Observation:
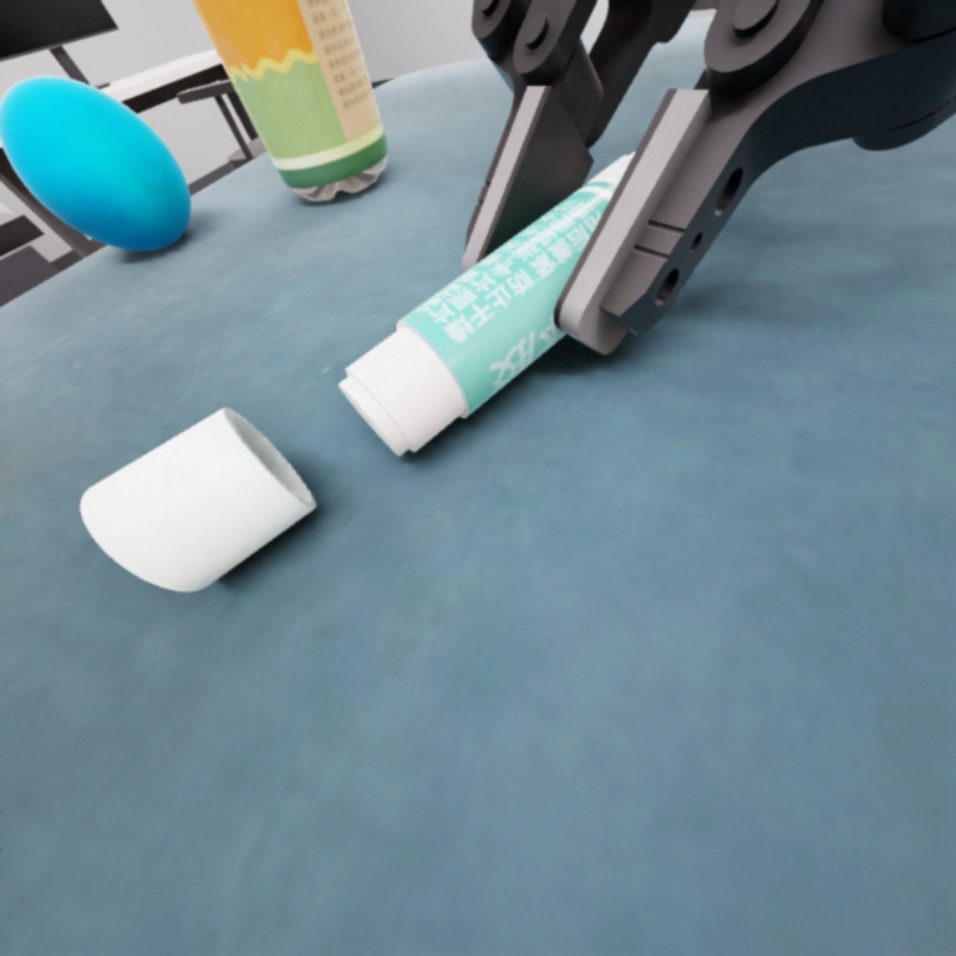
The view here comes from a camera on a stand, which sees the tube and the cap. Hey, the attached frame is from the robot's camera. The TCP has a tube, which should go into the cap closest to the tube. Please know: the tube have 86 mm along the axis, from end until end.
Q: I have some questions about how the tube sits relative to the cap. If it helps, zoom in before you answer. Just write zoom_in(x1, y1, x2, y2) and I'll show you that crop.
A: zoom_in(110, 150, 660, 700)
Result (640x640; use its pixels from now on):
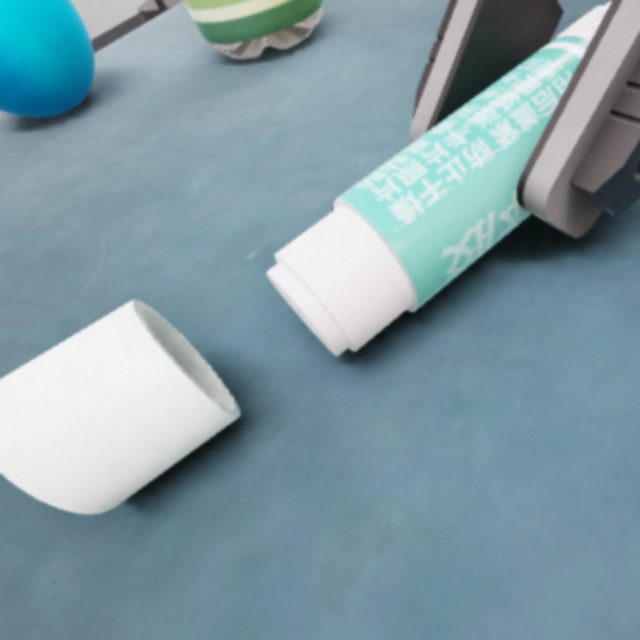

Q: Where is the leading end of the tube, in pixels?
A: (302, 316)

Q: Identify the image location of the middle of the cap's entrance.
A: (191, 360)

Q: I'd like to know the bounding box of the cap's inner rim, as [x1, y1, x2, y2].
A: [141, 307, 234, 409]

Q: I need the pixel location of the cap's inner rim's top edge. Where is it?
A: (144, 307)

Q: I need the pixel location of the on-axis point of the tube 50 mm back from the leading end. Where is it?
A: (499, 162)

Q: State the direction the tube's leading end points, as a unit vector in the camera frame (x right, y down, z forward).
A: [-0.74, 0.65, -0.18]

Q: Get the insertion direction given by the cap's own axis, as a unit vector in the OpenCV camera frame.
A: [-0.76, 0.61, -0.24]

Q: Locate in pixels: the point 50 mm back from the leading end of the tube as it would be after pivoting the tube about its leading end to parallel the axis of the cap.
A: (502, 180)

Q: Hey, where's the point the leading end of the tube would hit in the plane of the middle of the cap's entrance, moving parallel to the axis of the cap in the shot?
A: (205, 382)

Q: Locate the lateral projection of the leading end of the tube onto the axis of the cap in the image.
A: (285, 298)

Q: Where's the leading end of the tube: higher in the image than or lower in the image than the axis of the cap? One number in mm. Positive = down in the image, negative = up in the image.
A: 4

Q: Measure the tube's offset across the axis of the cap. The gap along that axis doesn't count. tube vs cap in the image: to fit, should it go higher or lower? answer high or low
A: high

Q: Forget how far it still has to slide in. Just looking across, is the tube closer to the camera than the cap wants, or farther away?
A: closer

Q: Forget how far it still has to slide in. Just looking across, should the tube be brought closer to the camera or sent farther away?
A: farther away

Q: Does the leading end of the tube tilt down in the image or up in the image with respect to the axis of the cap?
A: Down

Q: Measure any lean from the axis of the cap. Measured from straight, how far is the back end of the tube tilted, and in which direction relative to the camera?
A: 2°, toward the camera

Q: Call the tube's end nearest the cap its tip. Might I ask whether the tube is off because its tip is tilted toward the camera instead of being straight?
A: No
